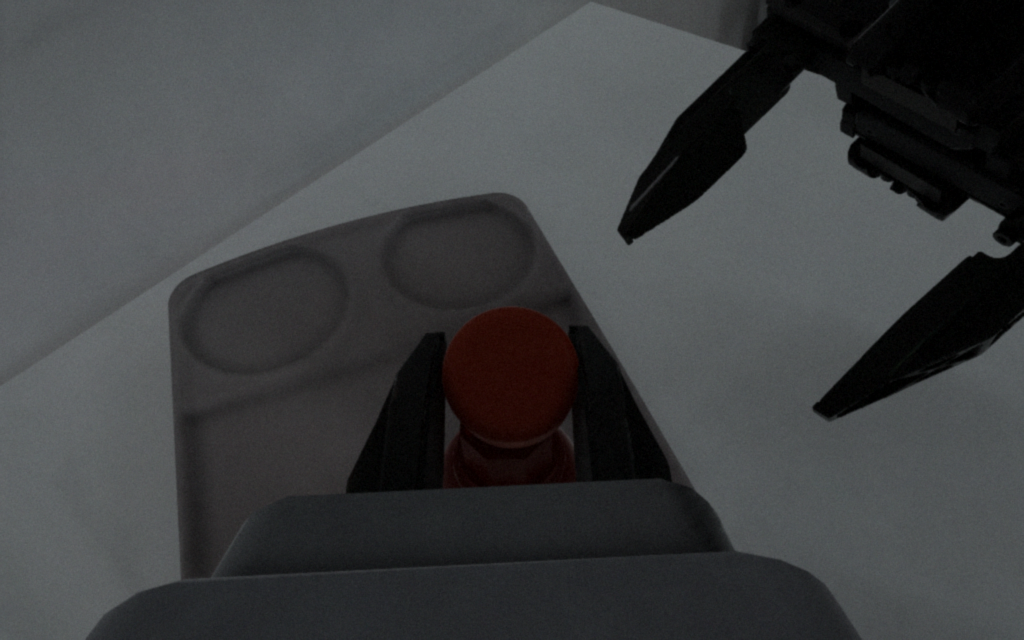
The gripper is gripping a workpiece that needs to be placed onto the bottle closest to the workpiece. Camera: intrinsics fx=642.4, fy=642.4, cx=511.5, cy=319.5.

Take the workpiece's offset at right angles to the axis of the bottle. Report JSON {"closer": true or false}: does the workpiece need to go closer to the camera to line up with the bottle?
{"closer": true}
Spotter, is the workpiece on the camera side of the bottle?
No
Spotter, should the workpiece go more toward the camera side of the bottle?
Yes
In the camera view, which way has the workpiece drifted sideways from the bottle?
To the right
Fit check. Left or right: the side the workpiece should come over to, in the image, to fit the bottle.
Left
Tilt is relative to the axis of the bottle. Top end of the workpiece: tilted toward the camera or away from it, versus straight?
Toward
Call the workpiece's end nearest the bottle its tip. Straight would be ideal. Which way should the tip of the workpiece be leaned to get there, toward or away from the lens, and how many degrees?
Toward the lens, 24°
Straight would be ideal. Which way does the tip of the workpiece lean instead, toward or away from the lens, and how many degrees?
Away from the lens, 24°
